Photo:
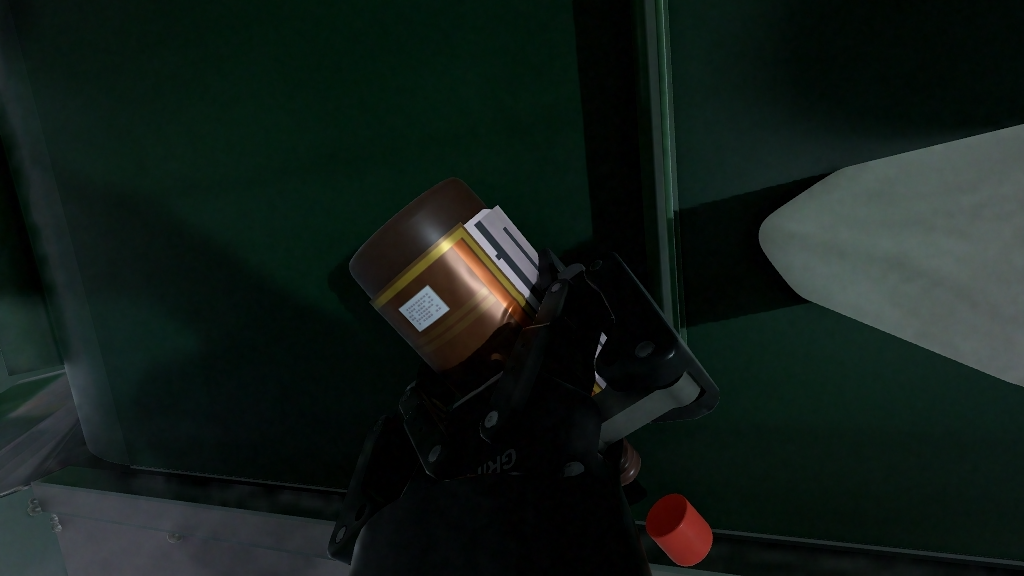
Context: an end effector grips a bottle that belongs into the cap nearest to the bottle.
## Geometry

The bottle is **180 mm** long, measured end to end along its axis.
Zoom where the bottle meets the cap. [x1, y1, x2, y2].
[560, 410, 710, 560]
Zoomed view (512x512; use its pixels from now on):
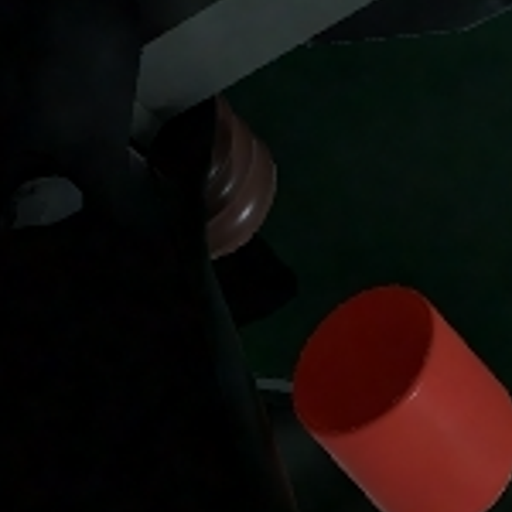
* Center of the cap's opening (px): (360, 356)
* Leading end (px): (217, 200)

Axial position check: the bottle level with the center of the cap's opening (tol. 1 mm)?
No
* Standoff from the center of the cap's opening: 28.3 mm
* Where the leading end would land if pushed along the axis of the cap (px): (335, 331)

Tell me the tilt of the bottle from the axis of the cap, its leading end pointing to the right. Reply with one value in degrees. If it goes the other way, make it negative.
0

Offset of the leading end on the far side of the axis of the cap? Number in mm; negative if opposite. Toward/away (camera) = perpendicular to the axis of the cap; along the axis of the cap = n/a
+8.8

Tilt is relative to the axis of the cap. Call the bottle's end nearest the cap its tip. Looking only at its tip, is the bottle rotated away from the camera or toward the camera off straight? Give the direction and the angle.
Away from the camera, 14°
